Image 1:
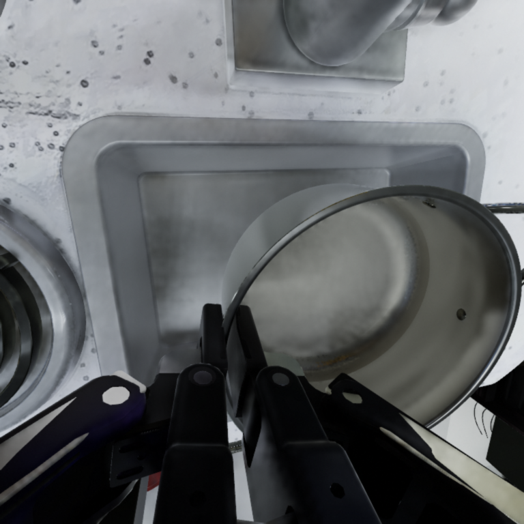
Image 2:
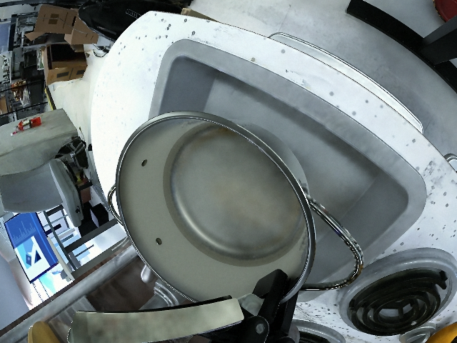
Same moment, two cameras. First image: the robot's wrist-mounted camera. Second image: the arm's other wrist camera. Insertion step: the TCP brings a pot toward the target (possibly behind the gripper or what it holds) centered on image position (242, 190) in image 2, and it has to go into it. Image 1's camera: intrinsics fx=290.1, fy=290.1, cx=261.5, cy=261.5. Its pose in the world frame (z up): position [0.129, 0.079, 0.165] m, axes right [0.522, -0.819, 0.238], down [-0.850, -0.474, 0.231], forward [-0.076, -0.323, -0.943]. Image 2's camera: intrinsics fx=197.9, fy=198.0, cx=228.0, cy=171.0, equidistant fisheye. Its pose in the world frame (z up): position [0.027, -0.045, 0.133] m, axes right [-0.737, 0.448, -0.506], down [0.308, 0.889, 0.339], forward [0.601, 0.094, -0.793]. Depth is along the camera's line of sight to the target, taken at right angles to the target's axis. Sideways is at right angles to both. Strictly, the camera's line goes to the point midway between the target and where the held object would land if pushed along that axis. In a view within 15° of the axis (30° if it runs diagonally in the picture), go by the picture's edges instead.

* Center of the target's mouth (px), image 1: (309, 278)
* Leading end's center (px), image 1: (320, 284)
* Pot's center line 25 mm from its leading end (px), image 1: (339, 305)
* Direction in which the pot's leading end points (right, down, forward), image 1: [-0.19, -0.37, 0.91]
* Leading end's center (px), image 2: (233, 195)
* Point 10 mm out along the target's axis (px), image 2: (236, 195)
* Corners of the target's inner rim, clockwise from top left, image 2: (173, 51), (416, 199), (293, 298), (145, 181)
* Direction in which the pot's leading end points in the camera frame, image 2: [0.41, -0.26, 0.87]
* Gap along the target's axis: 12.3 mm
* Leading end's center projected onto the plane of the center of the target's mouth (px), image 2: (240, 189)
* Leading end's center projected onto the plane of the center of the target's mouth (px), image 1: (312, 278)

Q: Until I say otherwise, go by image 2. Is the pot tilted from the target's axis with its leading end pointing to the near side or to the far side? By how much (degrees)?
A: 8° to the far side

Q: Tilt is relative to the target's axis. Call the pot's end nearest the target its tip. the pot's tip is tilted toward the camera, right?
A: no

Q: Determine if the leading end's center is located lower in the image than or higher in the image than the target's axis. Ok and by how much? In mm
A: 1.7 mm higher
